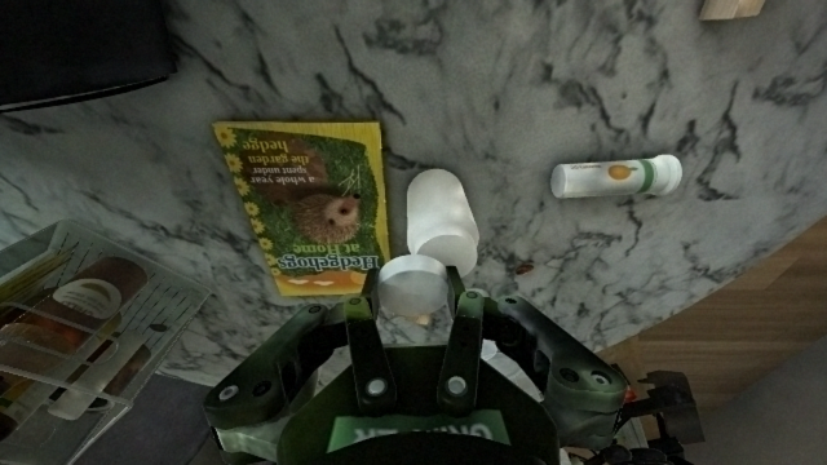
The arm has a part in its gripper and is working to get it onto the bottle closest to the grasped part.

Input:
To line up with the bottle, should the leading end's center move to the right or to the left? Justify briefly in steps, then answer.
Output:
Leading end at (413, 279), bottle at (446, 259)
Gap along the axis ≈ 5.0 mm
Pushed straight on, it lands at (413, 274)
Its miss has a component of 34.5 px to the left
Scale that way ≈ 1.49 px/mm
Offset = 34.5 / 1.49 = 23.2 mm
Answer: Right
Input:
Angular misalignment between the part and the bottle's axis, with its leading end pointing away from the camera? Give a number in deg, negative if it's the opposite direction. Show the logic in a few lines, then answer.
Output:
Leading end at (413, 279)
10 mm back along its center line: (413, 291)
If it were straight, that would be at (413, 290)
The difference has a component of 0.8 px further from the camera
At about 1.09 px/mm, that's 0.8 / 1.09 = 0.7 mm
Its back end leans asin(0.7 / 10) = 4° that way, so its leading end points nearer to the camera
Answer: -4
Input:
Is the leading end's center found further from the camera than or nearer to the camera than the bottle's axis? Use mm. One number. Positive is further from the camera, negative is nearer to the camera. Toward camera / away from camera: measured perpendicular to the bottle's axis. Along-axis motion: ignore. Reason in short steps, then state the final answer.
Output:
Leading end at (413, 279), bottle at (446, 259)
Gap along the axis ≈ 5.0 mm
Pushed straight on, it lands at (413, 274)
Its miss has a component of 11.7 px further from the camera
Scale that way ≈ 1.1 px/mm
Offset = 11.7 / 1.1 = 10.6 mm
Answer: 10.6
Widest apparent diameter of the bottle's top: 63 px
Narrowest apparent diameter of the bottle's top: 47 px
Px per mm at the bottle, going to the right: 1.5
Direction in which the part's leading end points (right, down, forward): [-0.03, -0.63, 0.77]
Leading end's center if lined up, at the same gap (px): (447, 264)
